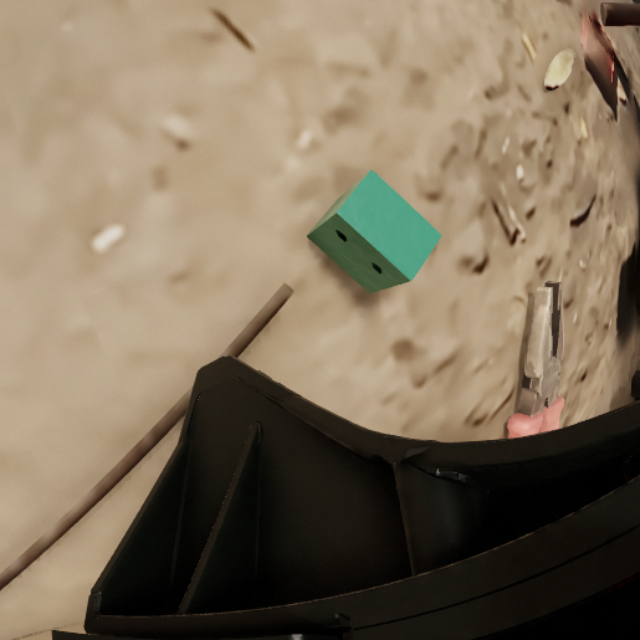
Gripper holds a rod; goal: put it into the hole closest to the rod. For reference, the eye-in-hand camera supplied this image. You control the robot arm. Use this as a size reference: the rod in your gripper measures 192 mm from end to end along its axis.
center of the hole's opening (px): (341, 235)
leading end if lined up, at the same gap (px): (294, 291)
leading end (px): (290, 288)
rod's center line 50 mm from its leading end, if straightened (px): (176, 415)

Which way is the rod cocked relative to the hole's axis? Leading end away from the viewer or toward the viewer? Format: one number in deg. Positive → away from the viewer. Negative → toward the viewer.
-5.1

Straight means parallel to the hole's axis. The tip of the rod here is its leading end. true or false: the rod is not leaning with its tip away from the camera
true
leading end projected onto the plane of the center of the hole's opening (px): (337, 232)

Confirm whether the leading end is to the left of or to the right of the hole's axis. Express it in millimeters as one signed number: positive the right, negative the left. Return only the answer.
-1.7

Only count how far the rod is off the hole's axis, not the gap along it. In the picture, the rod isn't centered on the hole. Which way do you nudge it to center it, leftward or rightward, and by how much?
Rightward, 1.7 mm

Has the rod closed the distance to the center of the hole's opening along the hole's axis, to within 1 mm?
no
